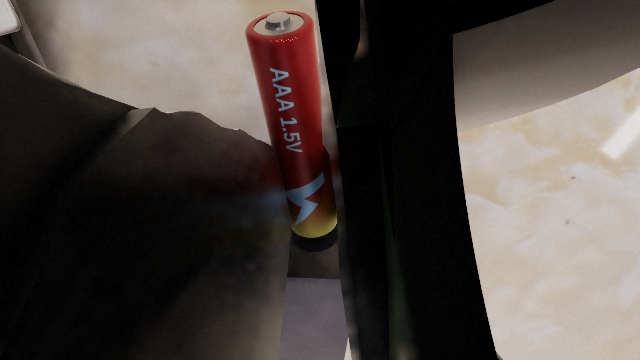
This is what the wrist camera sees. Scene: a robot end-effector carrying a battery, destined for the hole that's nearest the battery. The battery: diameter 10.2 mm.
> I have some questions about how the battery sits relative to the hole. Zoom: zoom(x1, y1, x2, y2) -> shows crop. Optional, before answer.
zoom(220, 60, 470, 310)
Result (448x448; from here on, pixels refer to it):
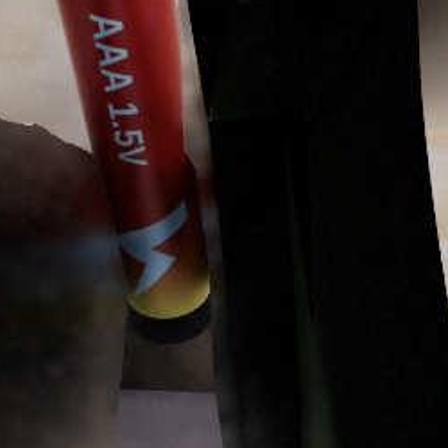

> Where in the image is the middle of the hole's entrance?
(167, 306)

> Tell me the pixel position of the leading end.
(168, 288)

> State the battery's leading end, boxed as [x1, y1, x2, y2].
[125, 257, 212, 322]

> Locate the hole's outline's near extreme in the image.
(166, 344)

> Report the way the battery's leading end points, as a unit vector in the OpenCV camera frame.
[0.11, 0.72, 0.68]

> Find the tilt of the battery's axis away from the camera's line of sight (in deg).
42°

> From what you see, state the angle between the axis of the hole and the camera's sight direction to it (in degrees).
38°

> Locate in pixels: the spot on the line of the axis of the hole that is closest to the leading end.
(168, 276)

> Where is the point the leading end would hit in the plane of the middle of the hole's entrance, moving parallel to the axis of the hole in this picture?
(167, 317)

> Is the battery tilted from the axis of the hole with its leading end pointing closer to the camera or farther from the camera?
closer

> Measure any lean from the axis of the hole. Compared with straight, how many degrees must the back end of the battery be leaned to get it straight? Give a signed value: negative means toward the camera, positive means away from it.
-2°

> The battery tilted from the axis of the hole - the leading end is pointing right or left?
right

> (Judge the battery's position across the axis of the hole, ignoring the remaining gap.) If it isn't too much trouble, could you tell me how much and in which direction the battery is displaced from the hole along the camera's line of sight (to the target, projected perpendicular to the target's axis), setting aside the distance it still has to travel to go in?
1.8 mm toward the camera
